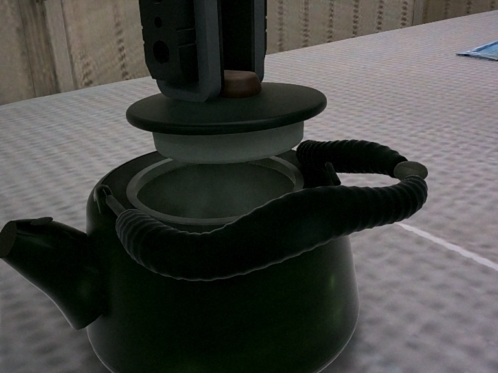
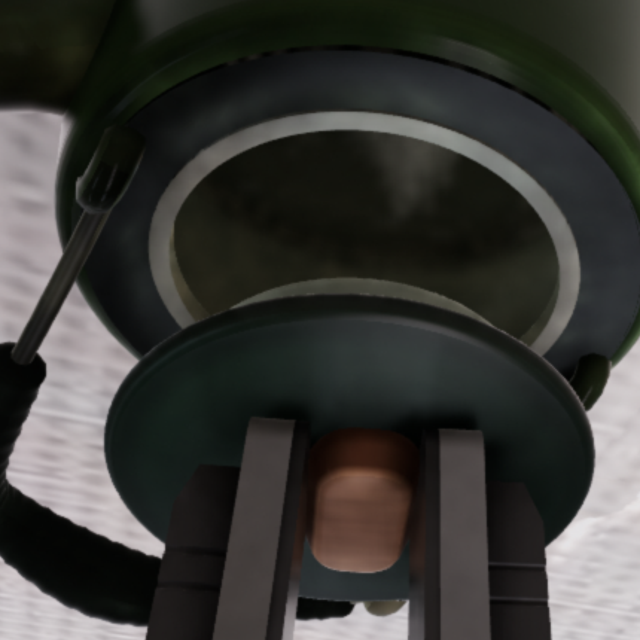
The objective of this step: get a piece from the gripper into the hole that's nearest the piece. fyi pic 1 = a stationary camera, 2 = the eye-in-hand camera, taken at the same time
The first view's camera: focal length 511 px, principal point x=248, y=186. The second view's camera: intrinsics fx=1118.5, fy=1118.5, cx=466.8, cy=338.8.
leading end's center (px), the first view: x=229, y=141
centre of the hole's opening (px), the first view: x=215, y=180
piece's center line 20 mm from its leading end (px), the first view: x=224, y=78
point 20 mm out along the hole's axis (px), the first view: x=211, y=123
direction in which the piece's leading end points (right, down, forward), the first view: [0.06, 0.93, 0.36]
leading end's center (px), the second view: x=357, y=399
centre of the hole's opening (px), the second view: x=365, y=284
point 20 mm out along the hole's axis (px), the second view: x=352, y=398
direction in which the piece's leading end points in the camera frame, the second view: [-0.02, -0.73, 0.68]
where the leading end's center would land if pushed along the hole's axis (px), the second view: x=366, y=315
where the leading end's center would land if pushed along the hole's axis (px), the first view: x=231, y=184
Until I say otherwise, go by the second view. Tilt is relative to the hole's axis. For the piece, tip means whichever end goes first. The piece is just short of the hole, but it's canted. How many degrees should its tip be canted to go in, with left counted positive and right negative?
-2°
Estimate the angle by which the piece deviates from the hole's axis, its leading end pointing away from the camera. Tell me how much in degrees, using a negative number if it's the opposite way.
+3
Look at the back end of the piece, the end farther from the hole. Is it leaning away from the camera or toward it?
Toward it
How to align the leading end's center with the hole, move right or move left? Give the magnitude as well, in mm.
left, 0.7 mm
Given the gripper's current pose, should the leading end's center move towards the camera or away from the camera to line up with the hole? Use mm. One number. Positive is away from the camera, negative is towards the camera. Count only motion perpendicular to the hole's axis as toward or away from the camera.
-6.6
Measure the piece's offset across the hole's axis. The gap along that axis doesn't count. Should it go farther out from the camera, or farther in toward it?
Farther in toward the camera, 6.6 mm.
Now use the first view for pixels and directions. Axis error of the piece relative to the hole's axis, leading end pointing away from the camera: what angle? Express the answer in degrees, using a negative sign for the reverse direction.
-4
